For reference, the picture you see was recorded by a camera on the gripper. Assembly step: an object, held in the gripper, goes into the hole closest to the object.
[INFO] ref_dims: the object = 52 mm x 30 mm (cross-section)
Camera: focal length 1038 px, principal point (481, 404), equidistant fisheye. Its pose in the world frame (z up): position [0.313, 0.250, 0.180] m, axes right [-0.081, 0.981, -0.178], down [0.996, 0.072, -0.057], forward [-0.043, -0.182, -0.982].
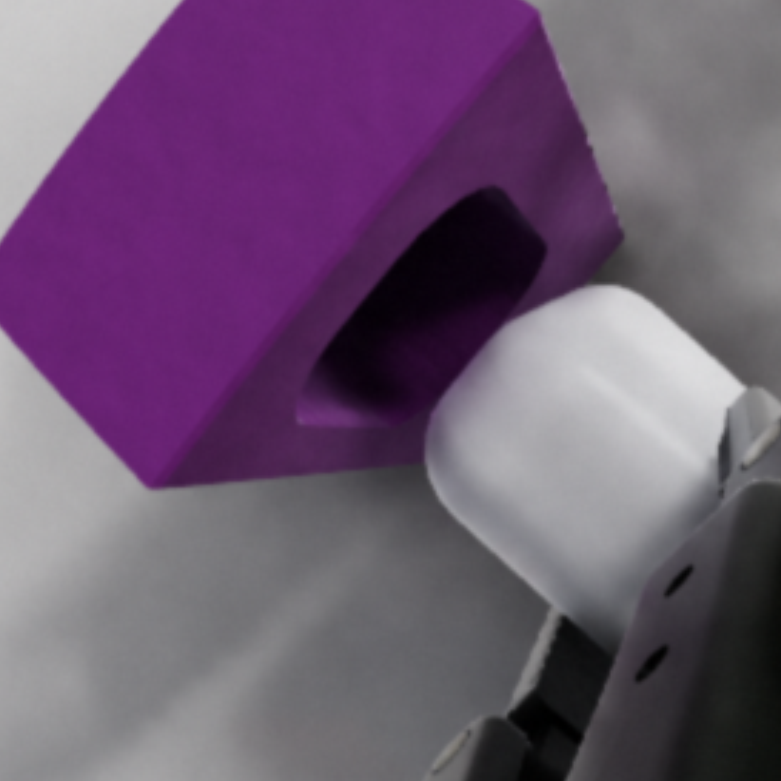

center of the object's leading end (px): (502, 345)
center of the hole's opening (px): (439, 323)
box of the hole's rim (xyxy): [296, 186, 546, 427]
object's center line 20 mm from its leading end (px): (613, 445)
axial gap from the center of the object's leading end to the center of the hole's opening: 4 mm
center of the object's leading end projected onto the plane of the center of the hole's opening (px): (480, 326)
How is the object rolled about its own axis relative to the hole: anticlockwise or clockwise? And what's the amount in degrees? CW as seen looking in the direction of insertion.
13° anticlockwise
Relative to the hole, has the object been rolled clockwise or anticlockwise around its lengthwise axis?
anticlockwise
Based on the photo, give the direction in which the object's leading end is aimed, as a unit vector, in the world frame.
[-0.61, -0.79, 0.09]
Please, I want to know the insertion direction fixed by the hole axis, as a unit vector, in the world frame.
[-0.60, -0.80, 0.00]
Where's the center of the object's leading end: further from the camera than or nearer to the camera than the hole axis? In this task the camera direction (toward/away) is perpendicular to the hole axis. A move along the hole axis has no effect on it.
further
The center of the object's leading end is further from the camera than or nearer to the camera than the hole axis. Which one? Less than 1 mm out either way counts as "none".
further
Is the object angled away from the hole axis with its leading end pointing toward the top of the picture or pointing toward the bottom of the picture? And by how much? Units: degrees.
1° up
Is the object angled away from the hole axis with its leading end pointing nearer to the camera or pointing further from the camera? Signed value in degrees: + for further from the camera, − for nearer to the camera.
-5
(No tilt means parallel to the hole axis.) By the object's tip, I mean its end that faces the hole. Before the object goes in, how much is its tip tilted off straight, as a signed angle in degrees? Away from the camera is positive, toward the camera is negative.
-5°
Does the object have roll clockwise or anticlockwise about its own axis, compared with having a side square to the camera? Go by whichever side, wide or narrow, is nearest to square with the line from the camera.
anticlockwise
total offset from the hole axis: 18 mm
